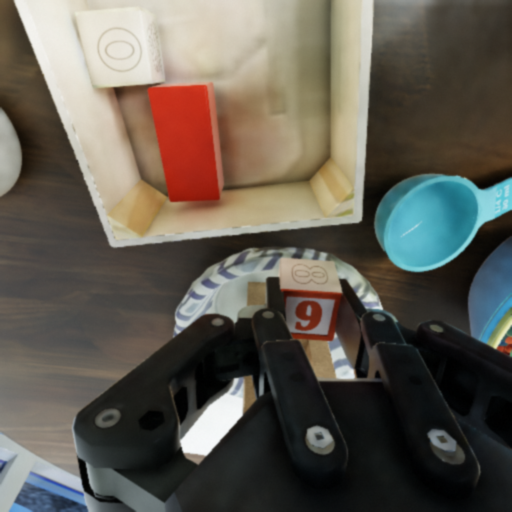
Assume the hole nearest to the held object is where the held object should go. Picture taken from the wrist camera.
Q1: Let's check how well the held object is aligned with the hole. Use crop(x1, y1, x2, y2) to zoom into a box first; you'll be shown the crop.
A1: crop(200, 240, 370, 410)
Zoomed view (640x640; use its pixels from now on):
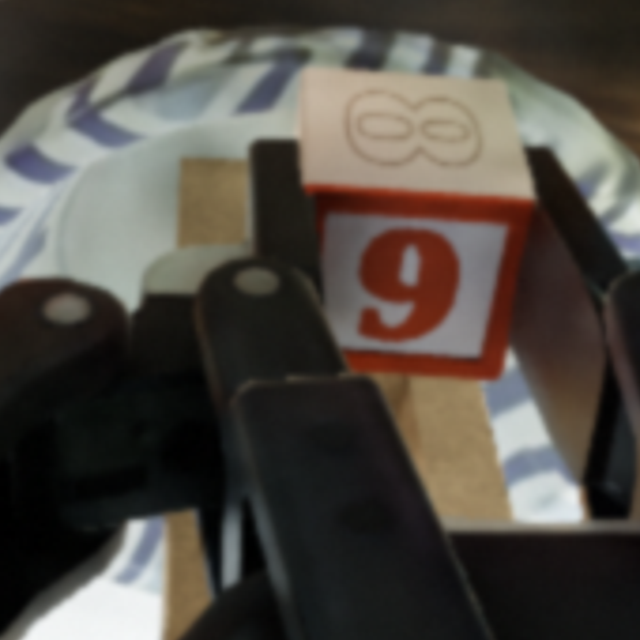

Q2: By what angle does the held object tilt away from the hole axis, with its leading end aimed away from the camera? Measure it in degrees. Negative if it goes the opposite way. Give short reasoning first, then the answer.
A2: If it were straight, the held object would be seen about 49° from end-on
It's seen about 49° from end-on
Its tail end leans 49 - 49 = 0°
=> 0

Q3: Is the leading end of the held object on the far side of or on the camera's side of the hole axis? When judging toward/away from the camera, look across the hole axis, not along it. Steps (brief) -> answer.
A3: Leading end at (385, 299), hole at (327, 441)
Gap along the axis ≈ 32.8 mm
Pushed straight in, it lands at (357, 459)
Its miss has a component of 11.2 px towards the camera
Scale that way ≈ 4.94 px/mm
Offset = 11.2 / 4.94 = 2.3 mm
=> camera's side

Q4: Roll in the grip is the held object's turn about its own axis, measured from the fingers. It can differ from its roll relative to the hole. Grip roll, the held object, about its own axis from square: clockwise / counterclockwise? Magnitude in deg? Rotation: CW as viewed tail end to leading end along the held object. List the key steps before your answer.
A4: Across its leading end, its midline runs from (284, 292) to (487, 306)
Square in the fingers, that would run from (284, 295) to (486, 303)
So it's rolled about 3° clockwise
=> clockwise, 3 deg

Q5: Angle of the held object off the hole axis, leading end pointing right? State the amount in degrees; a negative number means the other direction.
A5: 1

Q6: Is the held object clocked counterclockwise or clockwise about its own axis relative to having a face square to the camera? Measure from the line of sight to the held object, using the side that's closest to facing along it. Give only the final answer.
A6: counterclockwise

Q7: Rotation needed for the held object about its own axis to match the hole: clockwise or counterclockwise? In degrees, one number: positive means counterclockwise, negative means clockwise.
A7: 3

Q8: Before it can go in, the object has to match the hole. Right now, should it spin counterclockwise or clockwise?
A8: counterclockwise

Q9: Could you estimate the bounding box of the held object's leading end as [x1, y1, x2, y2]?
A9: [283, 227, 502, 382]

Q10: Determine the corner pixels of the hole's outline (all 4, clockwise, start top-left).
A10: (230, 366), (408, 374), (437, 527), (233, 519)

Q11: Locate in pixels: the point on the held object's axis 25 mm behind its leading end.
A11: (408, 154)

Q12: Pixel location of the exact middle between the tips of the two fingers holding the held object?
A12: (390, 211)

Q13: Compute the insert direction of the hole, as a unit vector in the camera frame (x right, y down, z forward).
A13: [-0.06, 0.86, 0.51]

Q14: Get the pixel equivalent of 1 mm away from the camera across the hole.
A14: 4.9

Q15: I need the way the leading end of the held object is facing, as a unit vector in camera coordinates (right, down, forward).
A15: [-0.04, 0.86, 0.51]

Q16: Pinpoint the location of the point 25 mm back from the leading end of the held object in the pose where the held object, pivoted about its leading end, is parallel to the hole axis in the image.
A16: (410, 154)

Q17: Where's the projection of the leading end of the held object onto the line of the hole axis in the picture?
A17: (351, 282)
